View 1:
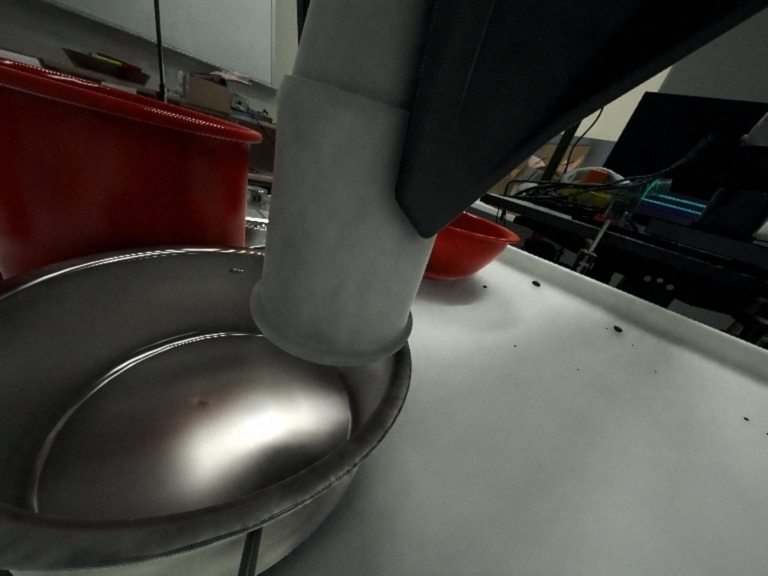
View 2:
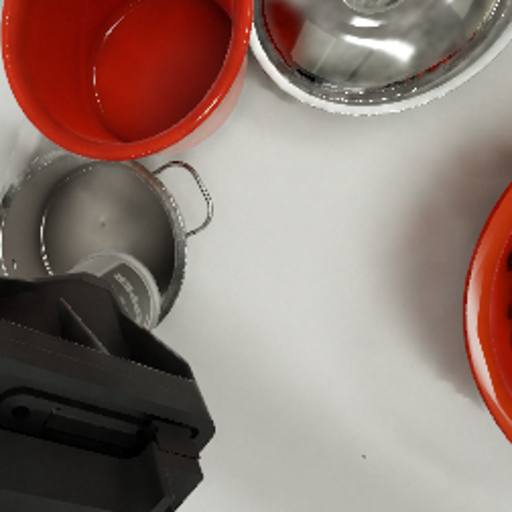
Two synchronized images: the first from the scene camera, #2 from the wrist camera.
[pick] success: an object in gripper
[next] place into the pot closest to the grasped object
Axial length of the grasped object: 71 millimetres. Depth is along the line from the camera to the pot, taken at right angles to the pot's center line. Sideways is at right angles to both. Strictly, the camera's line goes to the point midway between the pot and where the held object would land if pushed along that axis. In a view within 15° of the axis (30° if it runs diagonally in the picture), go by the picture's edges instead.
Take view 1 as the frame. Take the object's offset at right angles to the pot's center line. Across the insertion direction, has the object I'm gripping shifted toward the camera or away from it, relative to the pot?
It has shifted away from the camera.
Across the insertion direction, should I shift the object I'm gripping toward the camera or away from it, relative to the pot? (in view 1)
I should shift it toward the camera.
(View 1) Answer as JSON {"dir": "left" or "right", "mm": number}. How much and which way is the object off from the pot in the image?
{"dir": "right", "mm": 26}
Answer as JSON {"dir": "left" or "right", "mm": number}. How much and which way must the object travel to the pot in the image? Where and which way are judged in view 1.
{"dir": "left", "mm": 26}
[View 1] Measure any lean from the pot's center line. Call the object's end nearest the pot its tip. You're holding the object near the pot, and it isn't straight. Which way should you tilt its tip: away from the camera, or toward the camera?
toward
